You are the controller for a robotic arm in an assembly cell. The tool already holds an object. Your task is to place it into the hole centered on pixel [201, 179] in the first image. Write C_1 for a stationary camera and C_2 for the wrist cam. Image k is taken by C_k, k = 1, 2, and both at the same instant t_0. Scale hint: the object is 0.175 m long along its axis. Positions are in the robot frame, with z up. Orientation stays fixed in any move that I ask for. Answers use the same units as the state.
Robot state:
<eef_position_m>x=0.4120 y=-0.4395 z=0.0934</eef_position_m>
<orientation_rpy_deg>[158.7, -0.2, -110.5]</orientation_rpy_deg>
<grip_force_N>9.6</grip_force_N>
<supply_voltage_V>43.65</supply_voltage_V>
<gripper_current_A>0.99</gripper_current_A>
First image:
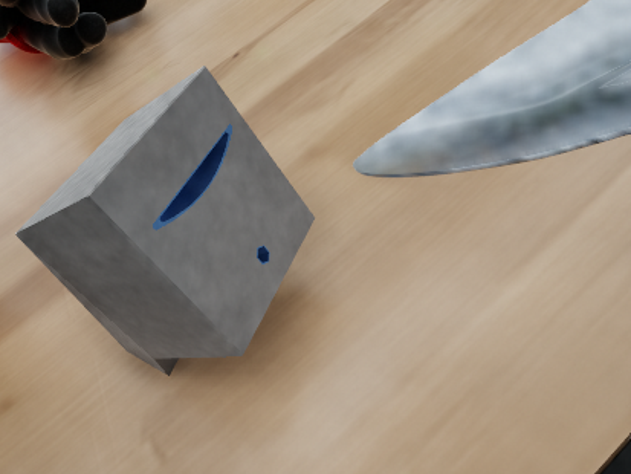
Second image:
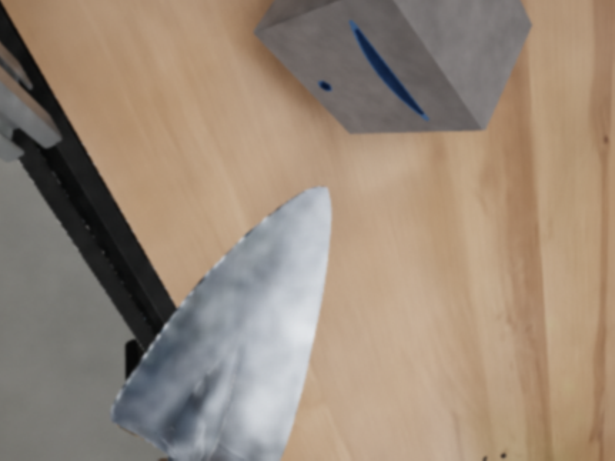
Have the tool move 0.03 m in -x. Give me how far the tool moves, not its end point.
x=-0.0300 y=0.0000 z=0.0000
